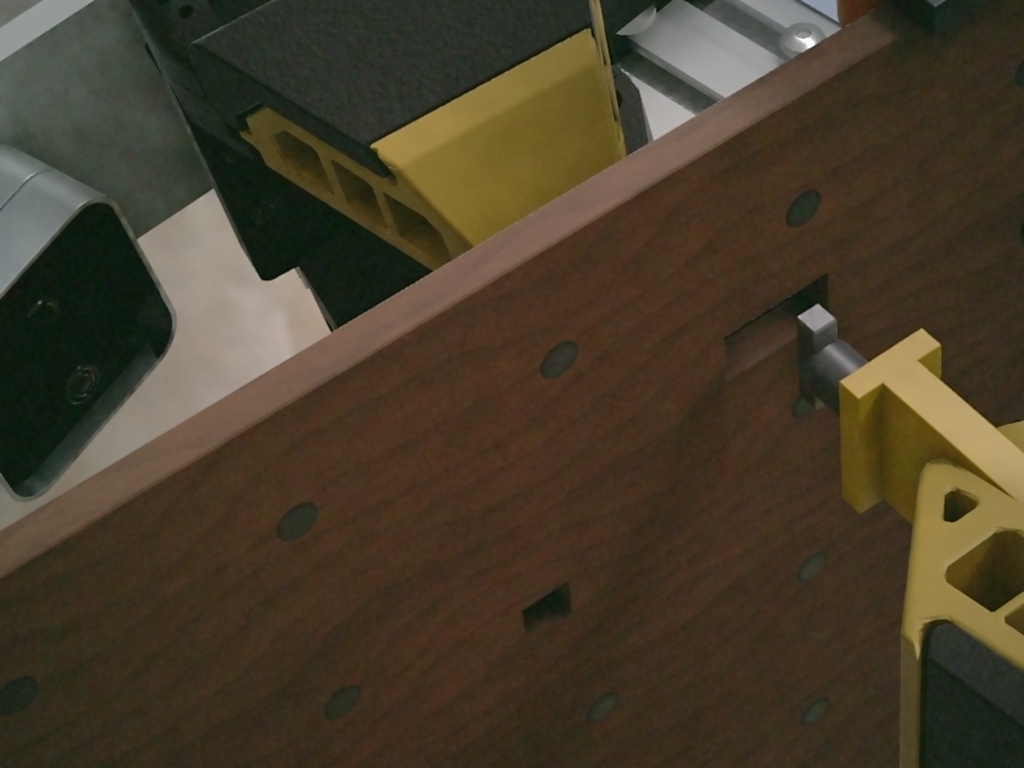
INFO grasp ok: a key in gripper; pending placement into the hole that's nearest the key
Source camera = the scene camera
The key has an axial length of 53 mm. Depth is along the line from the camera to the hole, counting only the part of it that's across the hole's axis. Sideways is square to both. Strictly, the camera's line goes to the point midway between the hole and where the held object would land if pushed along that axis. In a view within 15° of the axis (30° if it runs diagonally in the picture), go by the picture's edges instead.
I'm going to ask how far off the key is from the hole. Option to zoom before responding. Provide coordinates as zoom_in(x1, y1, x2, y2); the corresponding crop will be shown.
zoom_in(650, 150, 990, 490)
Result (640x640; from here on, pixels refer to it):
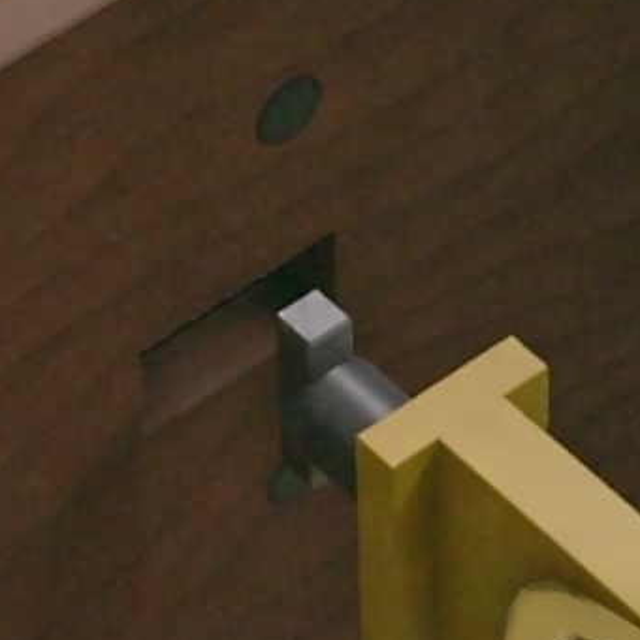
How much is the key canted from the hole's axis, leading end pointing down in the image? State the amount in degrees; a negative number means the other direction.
+0.3
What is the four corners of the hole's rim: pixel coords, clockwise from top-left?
(139, 353), (333, 231), (334, 312), (144, 433)
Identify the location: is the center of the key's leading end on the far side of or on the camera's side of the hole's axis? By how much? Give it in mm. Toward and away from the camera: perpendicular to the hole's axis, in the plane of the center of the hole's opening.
camera's side, 2.7 mm
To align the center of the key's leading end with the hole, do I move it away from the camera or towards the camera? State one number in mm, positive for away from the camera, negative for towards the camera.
+2.7
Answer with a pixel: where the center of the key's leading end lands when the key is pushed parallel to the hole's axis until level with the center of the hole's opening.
(229, 313)
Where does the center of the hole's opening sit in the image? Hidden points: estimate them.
(238, 332)
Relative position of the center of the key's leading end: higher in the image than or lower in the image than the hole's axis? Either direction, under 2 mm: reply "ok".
ok
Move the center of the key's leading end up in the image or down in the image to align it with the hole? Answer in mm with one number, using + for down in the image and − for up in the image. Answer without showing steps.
+0.6
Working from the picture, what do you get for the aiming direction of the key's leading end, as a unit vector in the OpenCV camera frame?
[-0.58, -0.58, 0.57]
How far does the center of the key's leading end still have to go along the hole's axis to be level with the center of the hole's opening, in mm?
7.6 mm
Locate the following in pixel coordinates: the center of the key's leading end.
(297, 374)
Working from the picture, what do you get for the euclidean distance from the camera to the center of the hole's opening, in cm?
39.2 cm
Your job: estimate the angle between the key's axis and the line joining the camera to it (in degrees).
58.9°
